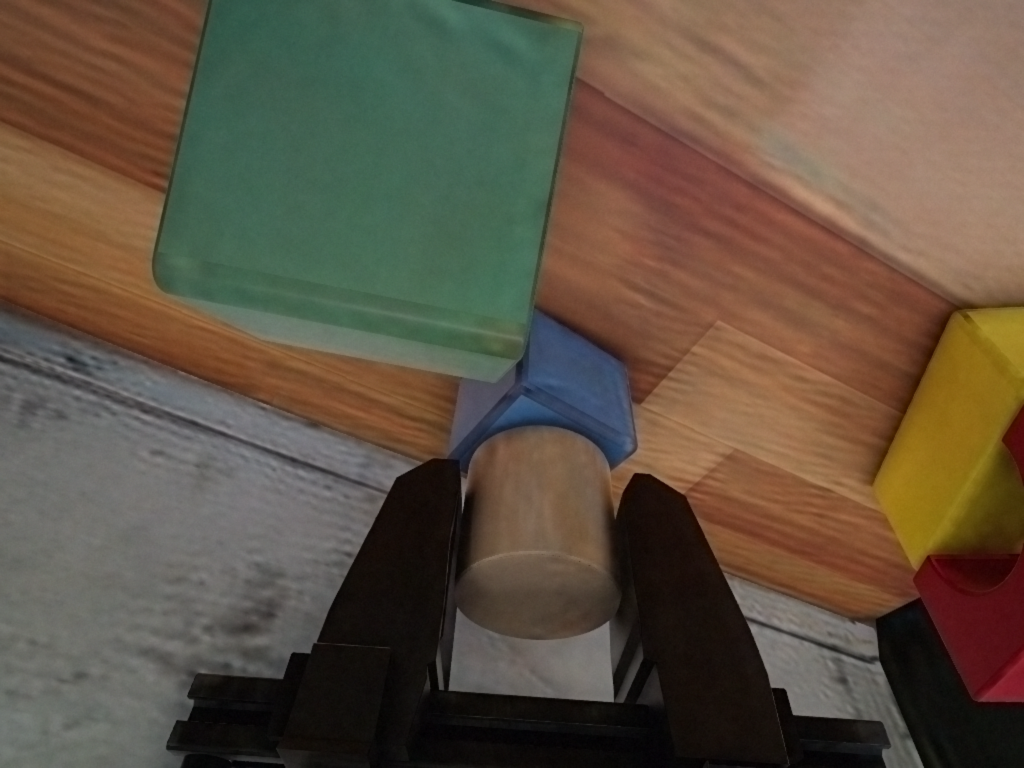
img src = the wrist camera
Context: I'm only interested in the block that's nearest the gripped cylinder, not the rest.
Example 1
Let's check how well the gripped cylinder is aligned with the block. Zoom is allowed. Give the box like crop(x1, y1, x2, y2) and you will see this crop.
crop(360, 340, 680, 660)
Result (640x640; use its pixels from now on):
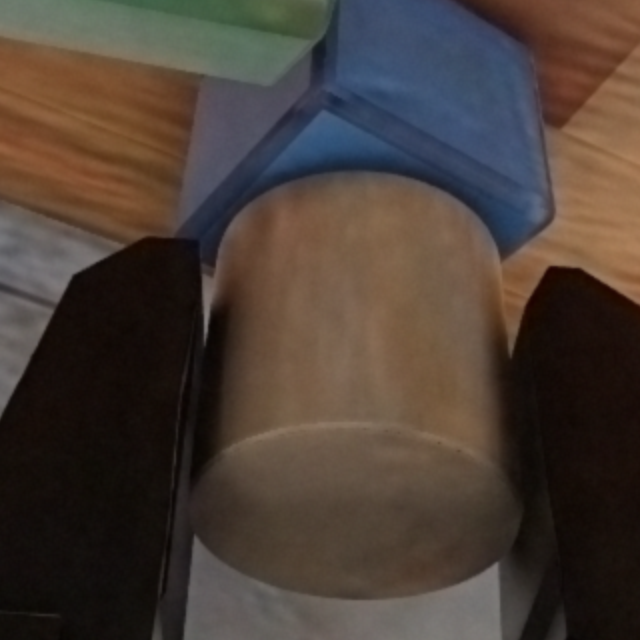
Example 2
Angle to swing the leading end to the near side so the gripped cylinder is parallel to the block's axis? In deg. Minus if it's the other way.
0
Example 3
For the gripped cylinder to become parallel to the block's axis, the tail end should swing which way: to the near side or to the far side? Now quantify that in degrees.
0°
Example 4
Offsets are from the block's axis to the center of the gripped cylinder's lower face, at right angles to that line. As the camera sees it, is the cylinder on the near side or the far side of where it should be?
the far side
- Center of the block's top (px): (359, 237)
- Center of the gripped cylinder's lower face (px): (357, 266)
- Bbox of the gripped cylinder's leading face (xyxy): [217, 166, 498, 351]
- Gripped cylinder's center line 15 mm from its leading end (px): (355, 387)
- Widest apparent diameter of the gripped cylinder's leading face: 281 px
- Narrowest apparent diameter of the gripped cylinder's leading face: 185 px
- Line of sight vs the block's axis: 48°
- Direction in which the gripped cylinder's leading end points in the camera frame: [0.05, -0.66, 0.75]
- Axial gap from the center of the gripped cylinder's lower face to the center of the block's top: 1.9 mm
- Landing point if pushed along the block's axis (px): (358, 252)
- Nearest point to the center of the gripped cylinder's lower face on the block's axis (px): (359, 251)
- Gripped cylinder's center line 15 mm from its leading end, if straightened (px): (355, 387)
